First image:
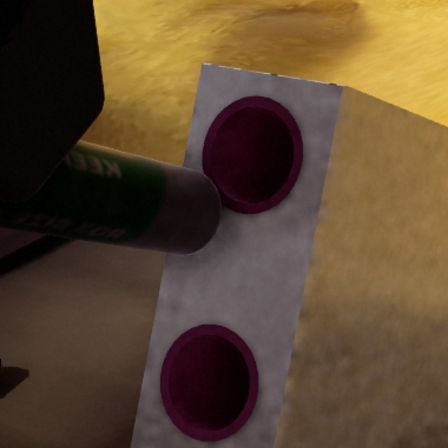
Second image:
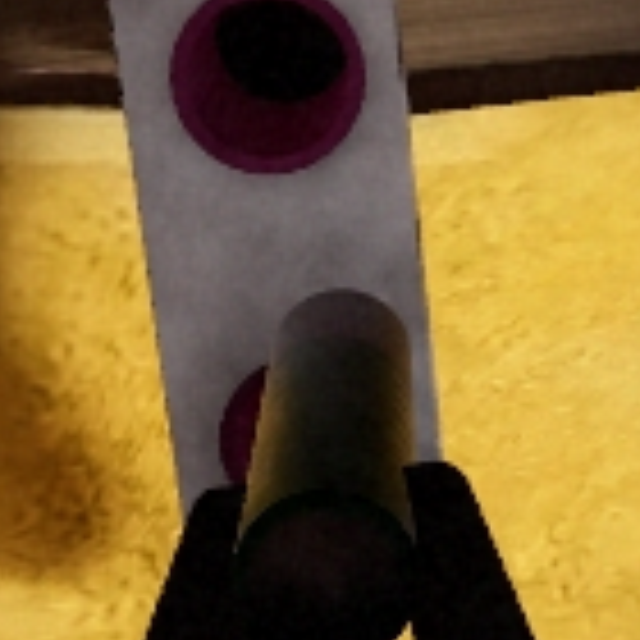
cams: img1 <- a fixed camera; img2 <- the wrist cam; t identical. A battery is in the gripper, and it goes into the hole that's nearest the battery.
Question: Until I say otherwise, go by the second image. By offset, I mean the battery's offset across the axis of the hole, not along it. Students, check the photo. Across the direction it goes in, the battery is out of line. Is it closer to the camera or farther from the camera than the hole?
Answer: Closer
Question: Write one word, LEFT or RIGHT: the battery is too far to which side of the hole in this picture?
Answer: RIGHT
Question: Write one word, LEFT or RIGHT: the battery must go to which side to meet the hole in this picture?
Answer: LEFT
